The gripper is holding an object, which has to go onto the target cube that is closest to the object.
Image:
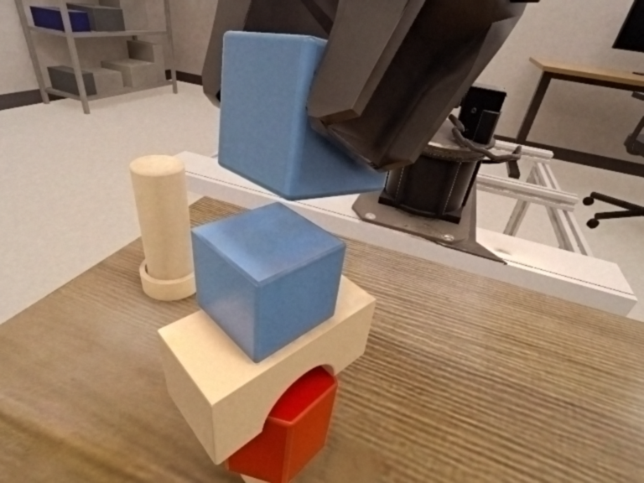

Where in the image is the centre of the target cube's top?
(269, 235)
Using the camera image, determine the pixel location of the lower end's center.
(301, 179)
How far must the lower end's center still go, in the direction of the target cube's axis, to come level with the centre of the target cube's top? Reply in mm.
16 mm
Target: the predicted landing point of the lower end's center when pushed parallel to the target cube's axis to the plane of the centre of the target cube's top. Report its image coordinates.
(296, 234)
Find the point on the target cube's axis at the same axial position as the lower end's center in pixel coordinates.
(272, 178)
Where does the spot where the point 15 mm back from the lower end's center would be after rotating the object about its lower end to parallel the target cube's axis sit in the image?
(307, 116)
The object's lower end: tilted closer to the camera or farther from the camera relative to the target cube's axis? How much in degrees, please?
9° closer
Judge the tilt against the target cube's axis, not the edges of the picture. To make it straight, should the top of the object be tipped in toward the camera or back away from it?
It should be tipped 9 degrees in toward the camera.
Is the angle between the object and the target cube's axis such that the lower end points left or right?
Left
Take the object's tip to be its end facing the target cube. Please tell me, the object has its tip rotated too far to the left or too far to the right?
Too far to the left.
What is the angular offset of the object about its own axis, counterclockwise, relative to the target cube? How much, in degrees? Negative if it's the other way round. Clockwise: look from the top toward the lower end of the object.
-3
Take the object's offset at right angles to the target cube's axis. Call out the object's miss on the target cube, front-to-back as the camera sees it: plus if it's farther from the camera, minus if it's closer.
+1 mm
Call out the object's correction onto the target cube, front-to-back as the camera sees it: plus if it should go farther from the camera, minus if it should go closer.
-1 mm
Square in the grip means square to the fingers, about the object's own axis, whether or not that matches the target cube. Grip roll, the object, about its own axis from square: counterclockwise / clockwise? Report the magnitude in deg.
0°
